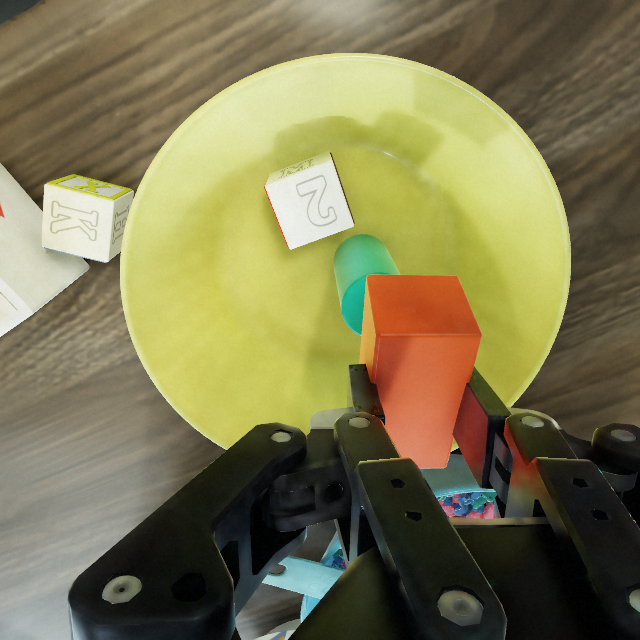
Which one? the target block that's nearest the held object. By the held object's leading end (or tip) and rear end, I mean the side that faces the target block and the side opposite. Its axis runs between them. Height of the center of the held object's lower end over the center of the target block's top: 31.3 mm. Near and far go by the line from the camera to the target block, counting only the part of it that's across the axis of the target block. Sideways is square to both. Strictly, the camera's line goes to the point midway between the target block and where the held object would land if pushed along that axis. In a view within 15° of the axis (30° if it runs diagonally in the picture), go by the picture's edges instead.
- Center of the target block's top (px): (376,307)
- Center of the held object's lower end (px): (401,345)
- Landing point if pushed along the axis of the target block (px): (388,311)
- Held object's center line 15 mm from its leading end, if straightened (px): (409,366)
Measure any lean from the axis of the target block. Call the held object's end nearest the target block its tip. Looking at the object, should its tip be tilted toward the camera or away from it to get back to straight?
away
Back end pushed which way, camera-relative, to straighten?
Toward the camera.
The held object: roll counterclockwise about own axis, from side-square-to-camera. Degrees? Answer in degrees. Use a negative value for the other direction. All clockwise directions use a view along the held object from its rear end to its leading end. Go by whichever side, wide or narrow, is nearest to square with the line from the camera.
-15
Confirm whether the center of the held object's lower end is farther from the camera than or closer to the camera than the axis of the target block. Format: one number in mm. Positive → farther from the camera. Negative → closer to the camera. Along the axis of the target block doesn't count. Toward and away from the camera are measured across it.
3
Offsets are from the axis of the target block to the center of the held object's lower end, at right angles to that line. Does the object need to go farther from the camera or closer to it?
Closer to the camera, by 3 mm.
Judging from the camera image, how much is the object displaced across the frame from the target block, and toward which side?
4 mm toward the right
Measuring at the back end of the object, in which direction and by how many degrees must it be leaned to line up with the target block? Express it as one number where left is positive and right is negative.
-6°
